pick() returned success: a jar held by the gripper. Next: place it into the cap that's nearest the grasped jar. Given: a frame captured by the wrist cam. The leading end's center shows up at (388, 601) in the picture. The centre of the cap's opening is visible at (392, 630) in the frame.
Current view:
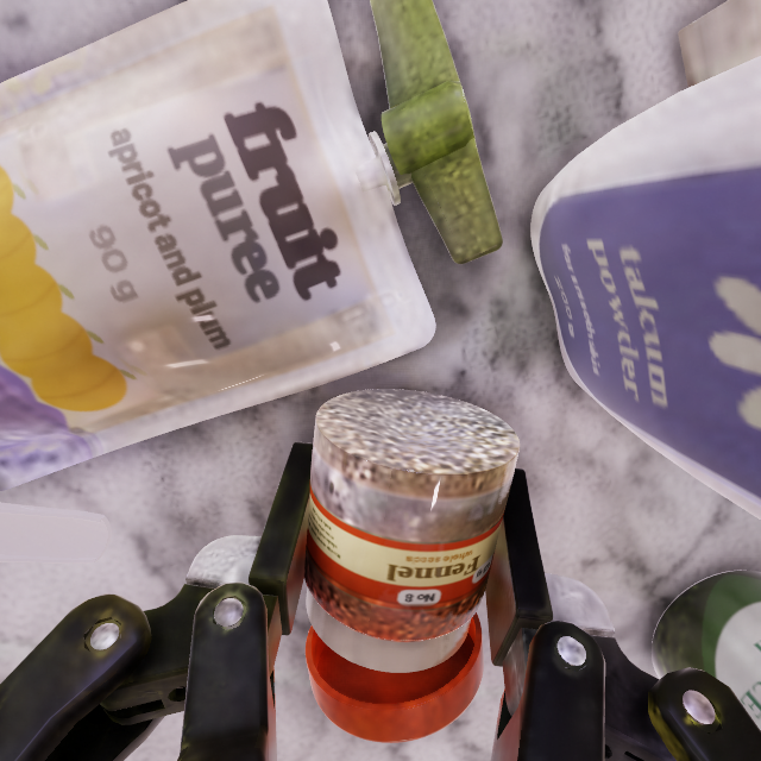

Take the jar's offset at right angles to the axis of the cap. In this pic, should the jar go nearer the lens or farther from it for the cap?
Nearer
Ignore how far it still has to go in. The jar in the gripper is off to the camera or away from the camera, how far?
Away from the camera, 0.7 mm.
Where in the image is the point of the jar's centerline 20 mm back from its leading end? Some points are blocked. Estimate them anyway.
(399, 532)
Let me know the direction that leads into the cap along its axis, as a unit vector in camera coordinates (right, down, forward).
[0.12, 0.96, 0.27]
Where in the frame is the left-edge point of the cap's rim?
(310, 644)
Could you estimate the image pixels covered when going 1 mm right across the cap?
4.0
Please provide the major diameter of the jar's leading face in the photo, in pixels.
165
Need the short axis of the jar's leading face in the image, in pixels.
121
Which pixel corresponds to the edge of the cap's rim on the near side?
(402, 703)
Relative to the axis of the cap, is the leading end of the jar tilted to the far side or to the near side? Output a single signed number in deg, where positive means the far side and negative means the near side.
4
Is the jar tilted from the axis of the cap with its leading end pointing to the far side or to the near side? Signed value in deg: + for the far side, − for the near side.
4
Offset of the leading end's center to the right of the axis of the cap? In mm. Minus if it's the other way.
-0.1
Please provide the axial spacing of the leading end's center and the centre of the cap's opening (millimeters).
8.3
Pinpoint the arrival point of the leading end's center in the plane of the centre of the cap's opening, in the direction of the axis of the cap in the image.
(391, 628)
